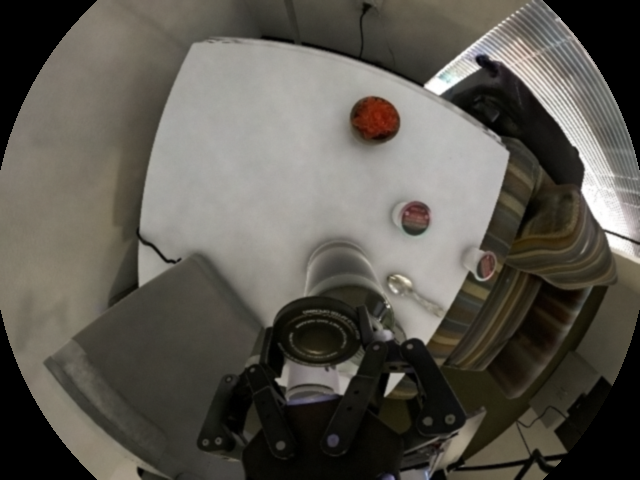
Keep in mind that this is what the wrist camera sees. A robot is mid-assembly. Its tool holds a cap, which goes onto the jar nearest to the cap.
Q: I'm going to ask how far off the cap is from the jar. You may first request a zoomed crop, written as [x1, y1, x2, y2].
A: [230, 180, 470, 420]
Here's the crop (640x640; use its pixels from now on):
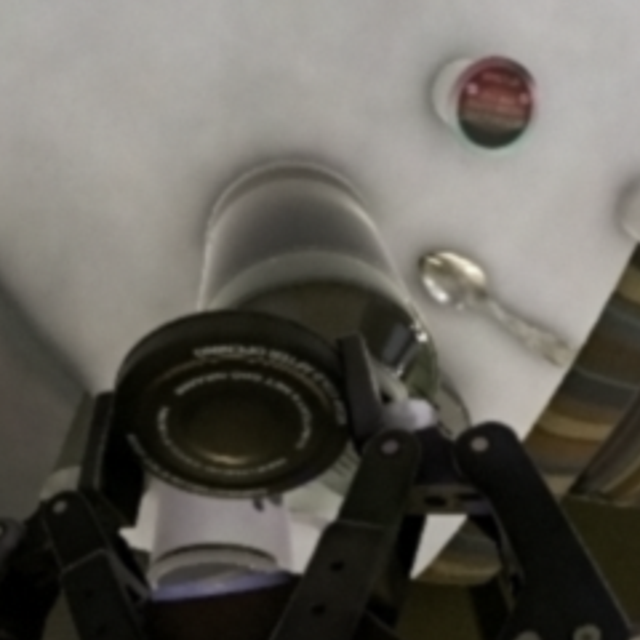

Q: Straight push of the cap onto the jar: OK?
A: Not yet. Swing the cap's back end 6° to the near side, pivoting on its leading end. Shift the cap 24.6 mm right and 24.9 mm to the far side. Then slide it straight on.
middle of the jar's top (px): (323, 451)
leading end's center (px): (235, 404)
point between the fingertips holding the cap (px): (234, 373)
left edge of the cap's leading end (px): (117, 407)
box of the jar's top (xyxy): [224, 373, 419, 514]
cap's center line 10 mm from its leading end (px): (234, 430)
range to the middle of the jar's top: 19.2 cm
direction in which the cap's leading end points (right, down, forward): [0.01, -0.36, 0.93]
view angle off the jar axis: 43°
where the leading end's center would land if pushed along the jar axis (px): (235, 395)
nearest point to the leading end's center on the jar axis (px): (324, 461)
